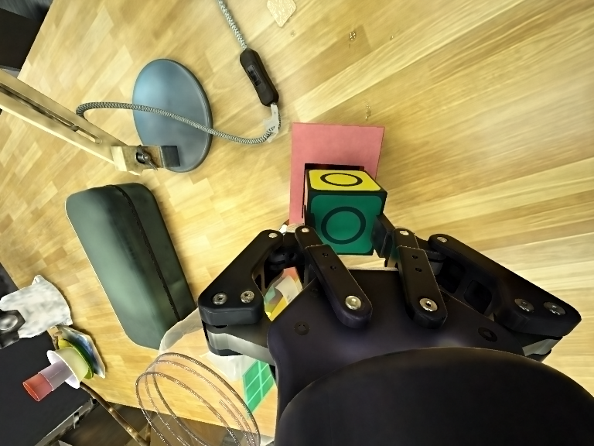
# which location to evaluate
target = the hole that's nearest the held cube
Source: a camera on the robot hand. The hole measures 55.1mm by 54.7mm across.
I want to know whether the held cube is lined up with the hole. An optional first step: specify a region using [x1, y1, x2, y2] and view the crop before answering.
[280, 140, 400, 260]
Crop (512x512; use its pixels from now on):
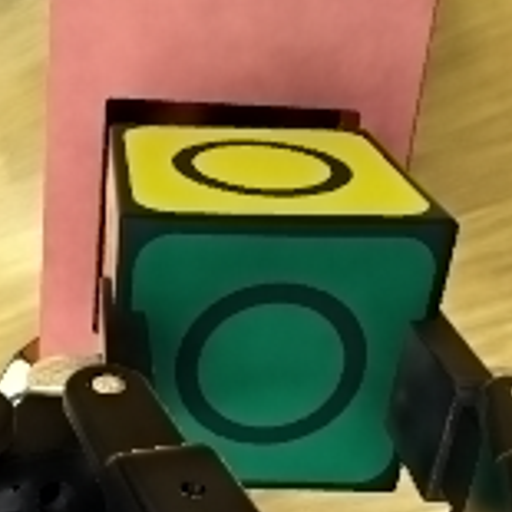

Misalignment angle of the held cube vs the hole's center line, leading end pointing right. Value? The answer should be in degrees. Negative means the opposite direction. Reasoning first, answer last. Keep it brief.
Leading end at [226, 244]
50 mm back along its center line: [265, 353]
If it were straight, that would be at [251, 319]
The difference has a component of 17.0 px right
At about 5.88 px/mm, that's 17.0 / 5.88 = 2.9 mm
Its tail end leans asin(2.9 / 50) = 3° that way, so its leading end points left
So: -3

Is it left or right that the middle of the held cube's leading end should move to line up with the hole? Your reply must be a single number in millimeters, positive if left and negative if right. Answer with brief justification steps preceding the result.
Leading end at [226, 244], hole at [219, 228]
Gap along the axis ≈ 5.5 mm
Pushed straight in, it lands at [224, 238]
Its miss has a component of 4.8 px right
Scale that way ≈ 4.45 px/mm
Offset = 4.8 / 4.45 = 1.1 mm
So: 1.1

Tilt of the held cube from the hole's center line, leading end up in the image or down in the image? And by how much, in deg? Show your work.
Leading end at [226, 244]
50 mm back along its center line: [265, 353]
If it were straight, that would be at [251, 319]
The difference has a component of 34.9 px down in the image
At about 5.47 px/mm, that's 34.9 / 5.47 = 6.4 mm
Its tail end leans asin(6.4 / 50) = 7° that way, so its leading end points up in the image
So: up, 7 degrees

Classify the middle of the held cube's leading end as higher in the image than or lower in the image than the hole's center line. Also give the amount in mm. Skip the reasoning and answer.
lower, 2.3 mm

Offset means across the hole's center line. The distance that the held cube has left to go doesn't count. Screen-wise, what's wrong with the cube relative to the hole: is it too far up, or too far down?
It's too far down on the screen.

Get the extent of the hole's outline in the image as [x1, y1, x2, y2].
[92, 97, 362, 349]

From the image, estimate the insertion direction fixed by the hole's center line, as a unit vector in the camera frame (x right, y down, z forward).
[0.07, -0.36, 0.93]
